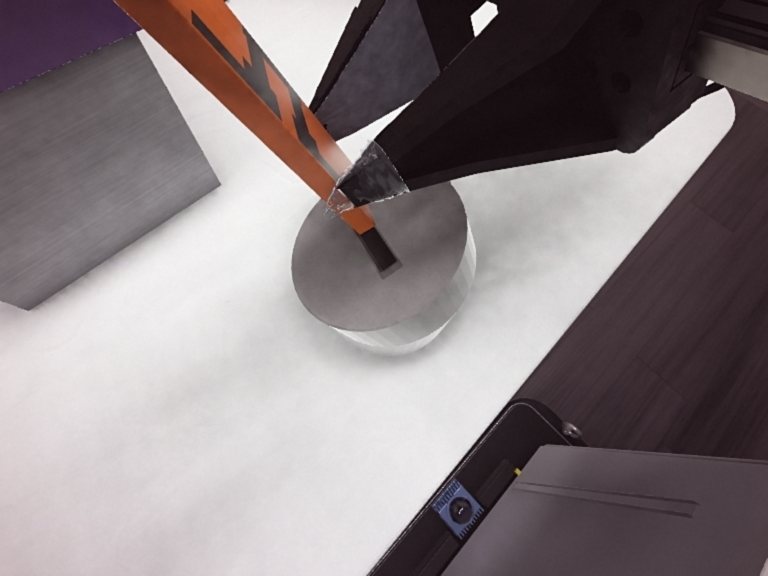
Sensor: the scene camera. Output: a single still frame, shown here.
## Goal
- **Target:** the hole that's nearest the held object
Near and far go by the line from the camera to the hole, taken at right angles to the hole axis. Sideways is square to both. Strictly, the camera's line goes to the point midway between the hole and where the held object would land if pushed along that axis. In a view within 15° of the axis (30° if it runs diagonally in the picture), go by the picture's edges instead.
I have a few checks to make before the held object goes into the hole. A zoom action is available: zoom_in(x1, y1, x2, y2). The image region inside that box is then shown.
zoom_in(20, 0, 490, 470)
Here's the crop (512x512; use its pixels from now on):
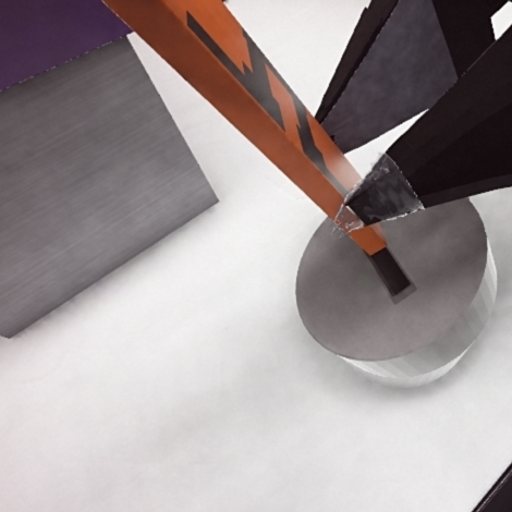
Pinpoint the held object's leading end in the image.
[366, 215]
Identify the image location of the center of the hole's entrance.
[382, 260]
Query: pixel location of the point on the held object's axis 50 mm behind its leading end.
[262, 99]
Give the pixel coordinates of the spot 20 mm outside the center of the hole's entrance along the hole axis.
[361, 234]
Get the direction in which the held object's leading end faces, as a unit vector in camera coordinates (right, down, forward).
[0.43, 0.34, 0.84]
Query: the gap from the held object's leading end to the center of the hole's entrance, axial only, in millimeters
27.6 mm
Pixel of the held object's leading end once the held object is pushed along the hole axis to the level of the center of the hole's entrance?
[394, 255]
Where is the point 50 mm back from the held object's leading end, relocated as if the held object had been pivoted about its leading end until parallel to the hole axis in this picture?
[275, 89]
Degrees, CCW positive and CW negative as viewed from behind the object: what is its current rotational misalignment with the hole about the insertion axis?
-11°
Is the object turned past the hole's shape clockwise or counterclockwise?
clockwise
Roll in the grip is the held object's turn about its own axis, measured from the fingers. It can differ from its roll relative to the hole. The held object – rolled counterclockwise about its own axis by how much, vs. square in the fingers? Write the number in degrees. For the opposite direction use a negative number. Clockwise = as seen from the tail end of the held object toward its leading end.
-14
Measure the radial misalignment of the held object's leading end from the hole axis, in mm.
5.8 mm
